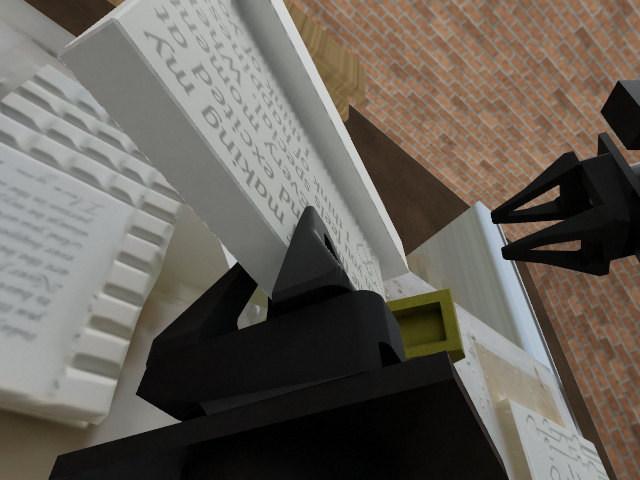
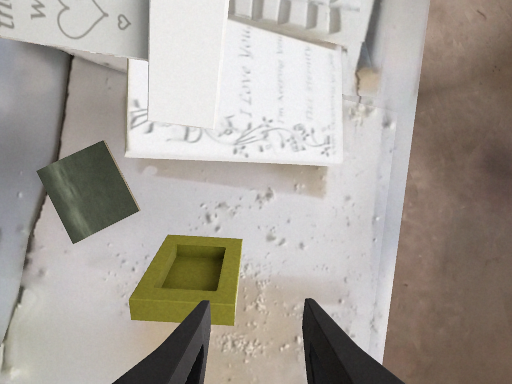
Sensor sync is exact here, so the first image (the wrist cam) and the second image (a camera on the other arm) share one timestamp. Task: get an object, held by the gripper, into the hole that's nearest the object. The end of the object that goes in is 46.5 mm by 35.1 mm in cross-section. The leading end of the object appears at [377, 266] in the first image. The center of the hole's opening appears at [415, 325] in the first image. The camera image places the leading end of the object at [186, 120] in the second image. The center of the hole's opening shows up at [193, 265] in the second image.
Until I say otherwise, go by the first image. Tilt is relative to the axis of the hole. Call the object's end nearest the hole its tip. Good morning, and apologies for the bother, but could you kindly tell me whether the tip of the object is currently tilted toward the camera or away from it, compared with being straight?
Toward

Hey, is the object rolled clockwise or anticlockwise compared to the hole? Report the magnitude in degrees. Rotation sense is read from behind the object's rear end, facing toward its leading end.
6° anticlockwise

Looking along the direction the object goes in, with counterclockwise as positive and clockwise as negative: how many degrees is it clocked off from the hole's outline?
6°

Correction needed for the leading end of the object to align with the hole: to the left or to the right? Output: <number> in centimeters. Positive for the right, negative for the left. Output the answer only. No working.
0.29
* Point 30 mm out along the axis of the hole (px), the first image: [406, 309]
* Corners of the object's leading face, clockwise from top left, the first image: [348, 260], [401, 241], [409, 273], [351, 293]
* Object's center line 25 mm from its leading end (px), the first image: [364, 245]
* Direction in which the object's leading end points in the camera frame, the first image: [0.44, 0.66, 0.60]
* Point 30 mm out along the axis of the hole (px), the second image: [192, 228]
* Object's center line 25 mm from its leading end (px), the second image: [189, 76]
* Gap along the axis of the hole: 10.26 cm
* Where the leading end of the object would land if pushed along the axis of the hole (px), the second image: [190, 263]
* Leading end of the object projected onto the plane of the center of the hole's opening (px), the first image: [413, 328]

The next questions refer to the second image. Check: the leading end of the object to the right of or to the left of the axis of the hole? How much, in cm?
0.20 cm left

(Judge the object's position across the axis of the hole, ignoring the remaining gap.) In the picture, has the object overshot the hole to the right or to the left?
It has overshot to the left.
